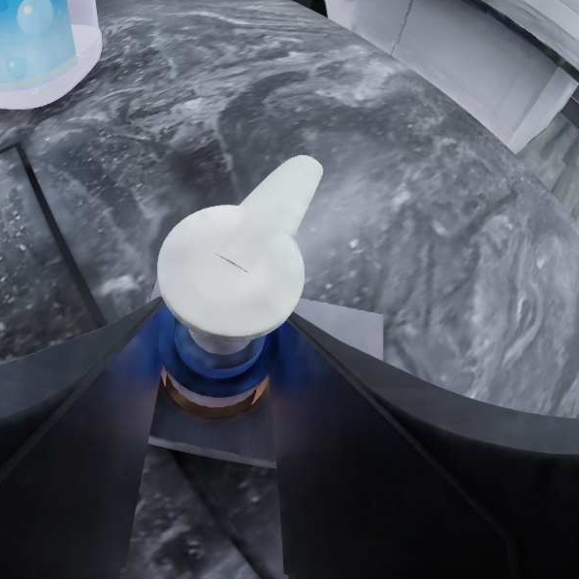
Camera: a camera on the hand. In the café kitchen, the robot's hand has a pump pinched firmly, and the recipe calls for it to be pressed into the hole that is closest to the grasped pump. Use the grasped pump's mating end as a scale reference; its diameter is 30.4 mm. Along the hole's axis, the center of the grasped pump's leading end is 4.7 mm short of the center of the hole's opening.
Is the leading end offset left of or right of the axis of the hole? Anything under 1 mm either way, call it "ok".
ok
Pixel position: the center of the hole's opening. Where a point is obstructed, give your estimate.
(216, 362)
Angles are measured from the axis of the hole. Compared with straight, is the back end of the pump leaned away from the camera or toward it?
Toward the camera
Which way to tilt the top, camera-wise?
Away from the camera.
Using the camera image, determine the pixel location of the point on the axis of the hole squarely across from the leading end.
(217, 358)
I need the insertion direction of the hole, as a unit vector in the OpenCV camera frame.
[-0.06, 0.48, 0.87]
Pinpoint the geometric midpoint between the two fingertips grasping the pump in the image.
(215, 311)
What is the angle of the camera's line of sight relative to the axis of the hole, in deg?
16.9
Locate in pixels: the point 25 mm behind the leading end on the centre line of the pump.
(221, 330)
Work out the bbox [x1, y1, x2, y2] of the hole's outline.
[160, 312, 270, 417]
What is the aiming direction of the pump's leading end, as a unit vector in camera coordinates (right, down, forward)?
[-0.04, 0.44, 0.90]
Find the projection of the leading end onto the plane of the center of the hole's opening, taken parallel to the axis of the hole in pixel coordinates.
(215, 362)
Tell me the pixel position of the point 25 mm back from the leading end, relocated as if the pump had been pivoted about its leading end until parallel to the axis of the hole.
(223, 325)
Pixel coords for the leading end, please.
(216, 357)
